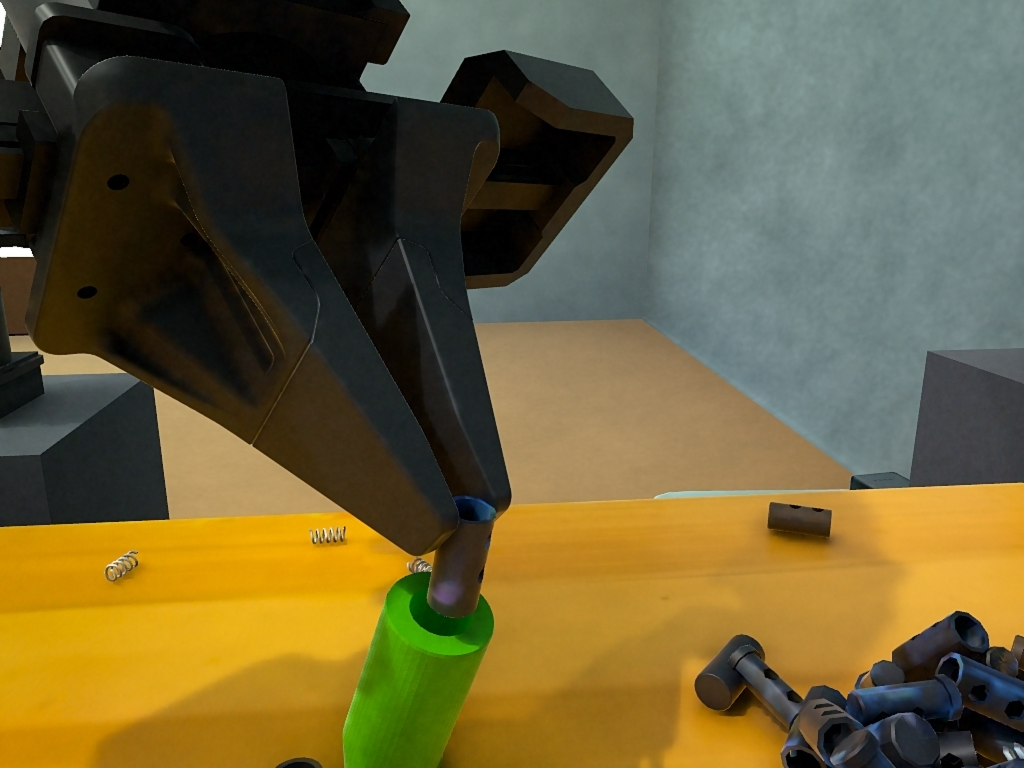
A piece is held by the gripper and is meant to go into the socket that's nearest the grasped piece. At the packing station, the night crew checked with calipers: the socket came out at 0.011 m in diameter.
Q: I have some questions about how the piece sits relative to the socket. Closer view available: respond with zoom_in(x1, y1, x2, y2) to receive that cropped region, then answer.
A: zoom_in(350, 500, 550, 700)
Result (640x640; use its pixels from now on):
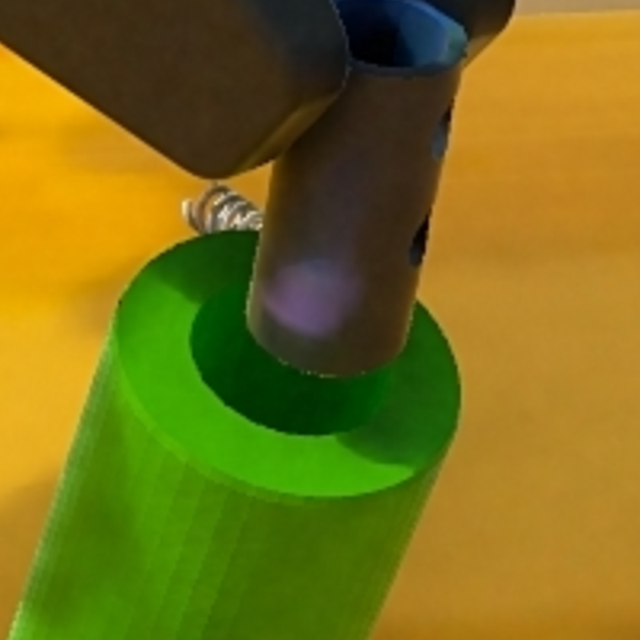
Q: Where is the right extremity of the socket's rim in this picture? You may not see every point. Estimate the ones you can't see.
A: (389, 392)
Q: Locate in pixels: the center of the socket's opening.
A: (291, 355)
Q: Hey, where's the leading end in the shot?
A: (326, 328)
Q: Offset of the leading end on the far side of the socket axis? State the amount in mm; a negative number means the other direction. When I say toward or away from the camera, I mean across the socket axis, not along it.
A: -1.4
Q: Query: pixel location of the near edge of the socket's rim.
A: (263, 427)
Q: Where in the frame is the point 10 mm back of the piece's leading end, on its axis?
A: (357, 166)
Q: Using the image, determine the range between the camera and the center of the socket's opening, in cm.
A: 13.9 cm
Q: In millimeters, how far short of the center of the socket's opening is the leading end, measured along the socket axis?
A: 3.8 mm
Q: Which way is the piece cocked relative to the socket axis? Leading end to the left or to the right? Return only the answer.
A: right
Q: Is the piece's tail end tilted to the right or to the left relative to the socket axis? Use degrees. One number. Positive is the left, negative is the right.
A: +8
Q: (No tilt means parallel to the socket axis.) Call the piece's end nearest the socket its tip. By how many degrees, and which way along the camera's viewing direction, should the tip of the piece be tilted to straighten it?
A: 5° away from the camera
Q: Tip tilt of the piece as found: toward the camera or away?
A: As found, the tip is tilted 5° toward the camera.
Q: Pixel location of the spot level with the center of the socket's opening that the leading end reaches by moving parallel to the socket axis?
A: (306, 381)
